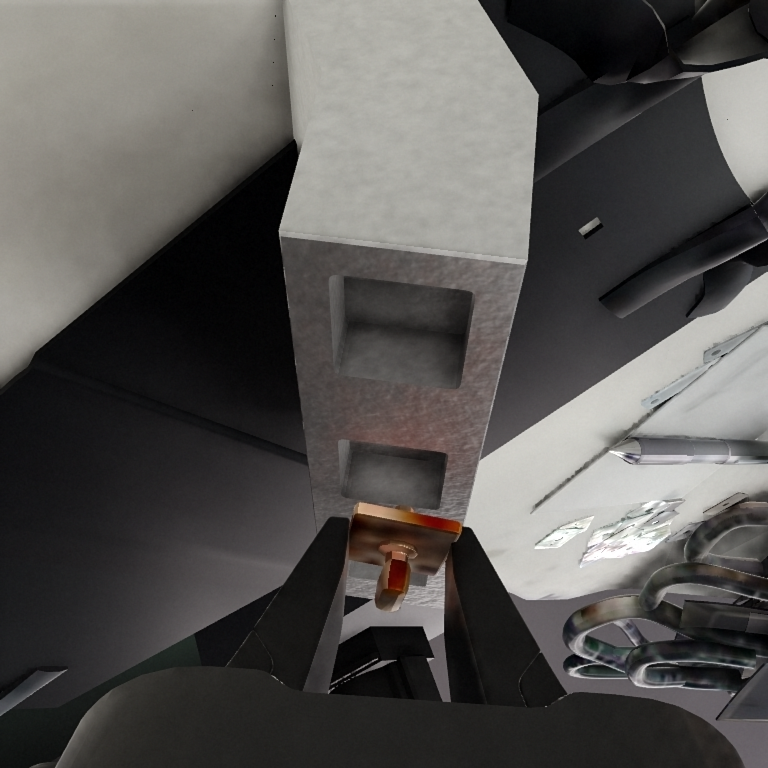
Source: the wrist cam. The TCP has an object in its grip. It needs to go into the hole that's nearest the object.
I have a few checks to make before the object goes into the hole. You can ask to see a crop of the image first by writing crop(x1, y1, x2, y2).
crop(320, 400, 570, 650)
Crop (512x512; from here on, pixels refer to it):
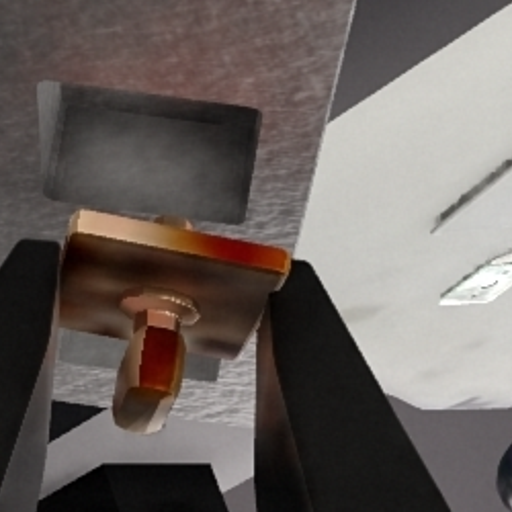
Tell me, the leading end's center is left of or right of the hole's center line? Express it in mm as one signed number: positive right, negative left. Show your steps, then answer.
Leading end at (172, 223), hole at (146, 157)
Gap along the axis ≈ 6.3 mm
Pushed straight in, it lands at (180, 164)
Its miss has a component of 34.7 px right
Scale that way ≈ 10.21 px/mm
Offset = 34.7 / 10.21 = 3.4 mm
Answer: 3.4
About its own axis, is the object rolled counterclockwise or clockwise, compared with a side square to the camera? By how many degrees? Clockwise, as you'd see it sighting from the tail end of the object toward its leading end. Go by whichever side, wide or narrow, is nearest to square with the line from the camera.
Clockwise, 5°
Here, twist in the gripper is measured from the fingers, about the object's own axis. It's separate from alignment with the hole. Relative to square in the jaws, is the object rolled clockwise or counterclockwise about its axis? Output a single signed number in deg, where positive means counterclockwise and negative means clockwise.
-6
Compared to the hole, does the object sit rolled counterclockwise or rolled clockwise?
Clockwise
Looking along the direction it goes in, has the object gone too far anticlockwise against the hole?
No
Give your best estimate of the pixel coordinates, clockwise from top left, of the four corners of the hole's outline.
(36, 78), (264, 108), (243, 226), (43, 199)
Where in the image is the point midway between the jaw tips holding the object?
(151, 285)
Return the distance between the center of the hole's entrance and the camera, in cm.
17.4 cm
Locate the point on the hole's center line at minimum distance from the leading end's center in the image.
(137, 216)
